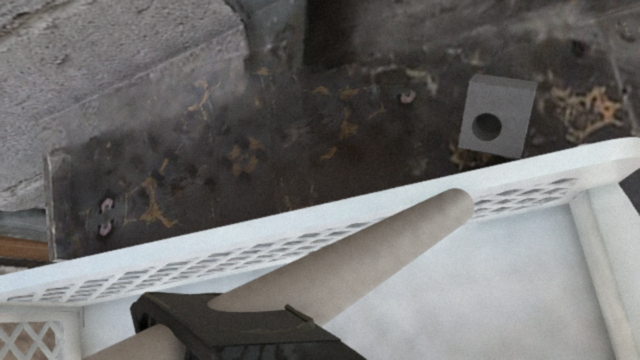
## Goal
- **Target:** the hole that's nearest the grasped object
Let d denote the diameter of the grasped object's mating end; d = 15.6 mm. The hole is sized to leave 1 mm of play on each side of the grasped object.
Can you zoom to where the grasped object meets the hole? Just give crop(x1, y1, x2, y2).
crop(340, 80, 590, 330)
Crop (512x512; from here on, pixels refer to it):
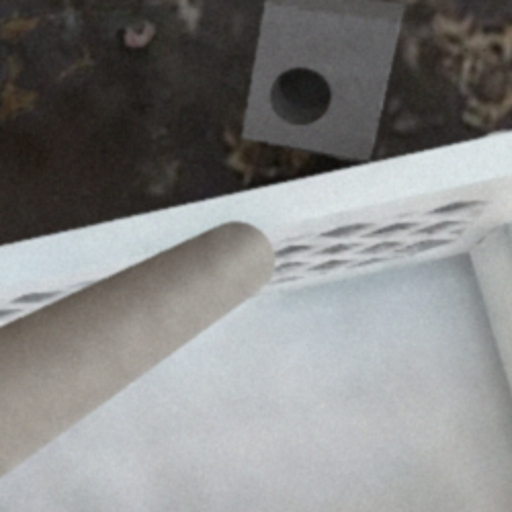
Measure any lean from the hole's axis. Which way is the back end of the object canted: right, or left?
It's canted left.
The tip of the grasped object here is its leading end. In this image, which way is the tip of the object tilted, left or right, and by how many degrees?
Right, 10.0 degrees
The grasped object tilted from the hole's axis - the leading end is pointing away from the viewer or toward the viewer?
Away
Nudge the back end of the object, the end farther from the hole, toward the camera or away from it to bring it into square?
Away from it
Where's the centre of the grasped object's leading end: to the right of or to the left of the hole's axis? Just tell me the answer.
Right
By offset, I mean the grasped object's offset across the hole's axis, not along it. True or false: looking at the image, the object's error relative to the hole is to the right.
True
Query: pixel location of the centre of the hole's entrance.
(300,96)
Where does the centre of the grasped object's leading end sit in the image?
(237,258)
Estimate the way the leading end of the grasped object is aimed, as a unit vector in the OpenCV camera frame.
[0.48, -0.12, 0.87]
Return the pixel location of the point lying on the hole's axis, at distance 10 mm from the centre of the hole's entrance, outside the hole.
(295,105)
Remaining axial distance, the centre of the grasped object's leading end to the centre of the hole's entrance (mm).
122.0 mm
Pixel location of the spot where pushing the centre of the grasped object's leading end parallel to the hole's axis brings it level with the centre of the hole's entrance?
(307,106)
